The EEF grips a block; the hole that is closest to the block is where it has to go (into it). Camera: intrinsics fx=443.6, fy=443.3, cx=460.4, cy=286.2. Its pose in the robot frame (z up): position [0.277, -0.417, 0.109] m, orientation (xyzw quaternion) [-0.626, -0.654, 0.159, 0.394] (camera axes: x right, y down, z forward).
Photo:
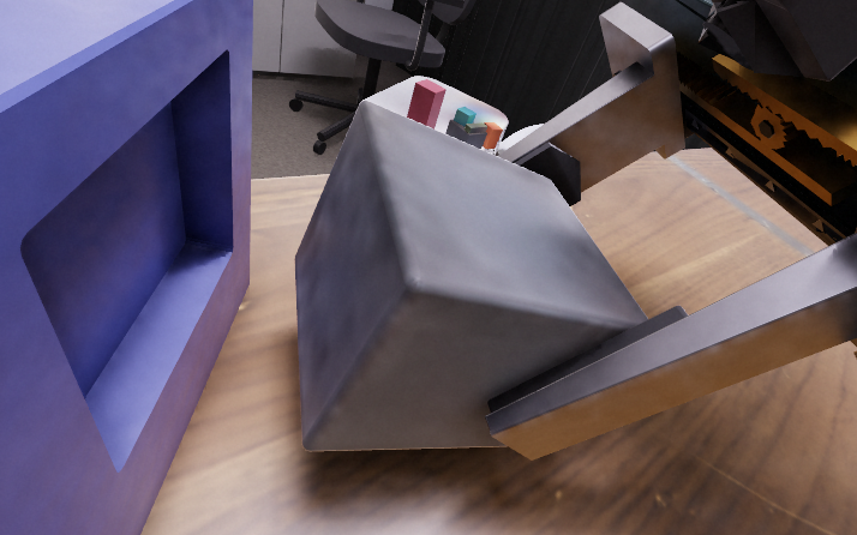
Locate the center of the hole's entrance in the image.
(177, 249)

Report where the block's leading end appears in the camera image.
(331, 265)

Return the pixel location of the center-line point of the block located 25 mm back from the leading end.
(438, 287)

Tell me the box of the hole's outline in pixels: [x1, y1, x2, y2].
[15, 47, 233, 475]

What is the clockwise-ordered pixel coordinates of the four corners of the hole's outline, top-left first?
(15, 243), (229, 47), (233, 251), (118, 475)

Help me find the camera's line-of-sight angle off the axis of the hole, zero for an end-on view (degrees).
72

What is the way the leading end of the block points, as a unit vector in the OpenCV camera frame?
[-0.82, -0.18, -0.54]

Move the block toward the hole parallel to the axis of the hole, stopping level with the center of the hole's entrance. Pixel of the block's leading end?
(196, 237)

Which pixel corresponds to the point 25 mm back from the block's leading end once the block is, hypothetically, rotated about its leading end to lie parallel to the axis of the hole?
(452, 290)

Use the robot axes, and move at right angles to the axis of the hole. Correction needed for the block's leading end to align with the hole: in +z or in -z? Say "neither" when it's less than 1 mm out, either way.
+z

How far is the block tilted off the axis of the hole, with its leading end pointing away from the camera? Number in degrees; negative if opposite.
-18

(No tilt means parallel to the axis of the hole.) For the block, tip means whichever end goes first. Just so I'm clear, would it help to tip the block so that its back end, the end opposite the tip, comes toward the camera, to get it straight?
Yes

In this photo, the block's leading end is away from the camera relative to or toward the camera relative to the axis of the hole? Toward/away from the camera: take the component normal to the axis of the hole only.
away

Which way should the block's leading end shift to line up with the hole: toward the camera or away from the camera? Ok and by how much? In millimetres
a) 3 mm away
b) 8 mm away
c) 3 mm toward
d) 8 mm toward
d

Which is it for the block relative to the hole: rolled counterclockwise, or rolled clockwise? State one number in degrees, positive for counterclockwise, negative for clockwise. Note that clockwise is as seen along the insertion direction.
-2

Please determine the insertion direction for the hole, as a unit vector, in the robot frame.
[-0.05, -1.00, 0.00]

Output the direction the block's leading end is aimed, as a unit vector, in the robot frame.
[0.19, -0.96, 0.21]

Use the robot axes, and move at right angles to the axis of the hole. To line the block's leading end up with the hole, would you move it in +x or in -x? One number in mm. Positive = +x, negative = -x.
8

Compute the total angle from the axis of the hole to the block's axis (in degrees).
18
